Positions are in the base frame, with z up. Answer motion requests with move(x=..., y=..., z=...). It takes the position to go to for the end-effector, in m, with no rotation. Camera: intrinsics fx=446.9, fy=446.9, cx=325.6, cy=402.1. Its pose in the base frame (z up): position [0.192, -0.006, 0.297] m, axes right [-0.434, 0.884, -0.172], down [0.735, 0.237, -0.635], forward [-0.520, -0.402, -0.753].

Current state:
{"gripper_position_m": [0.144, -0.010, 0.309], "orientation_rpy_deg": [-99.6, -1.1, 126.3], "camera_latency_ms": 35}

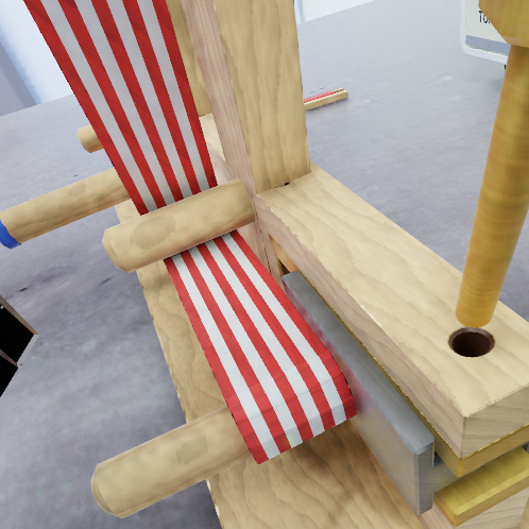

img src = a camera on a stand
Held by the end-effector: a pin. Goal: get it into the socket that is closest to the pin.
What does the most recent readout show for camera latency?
35 ms
